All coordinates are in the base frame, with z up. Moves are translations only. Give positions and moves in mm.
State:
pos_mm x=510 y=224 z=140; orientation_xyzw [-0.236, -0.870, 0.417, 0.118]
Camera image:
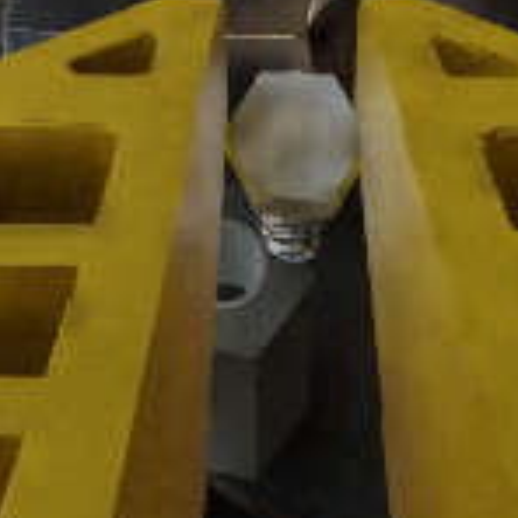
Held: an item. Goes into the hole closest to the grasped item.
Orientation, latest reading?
[-0.236, -0.870, 0.417, 0.118]
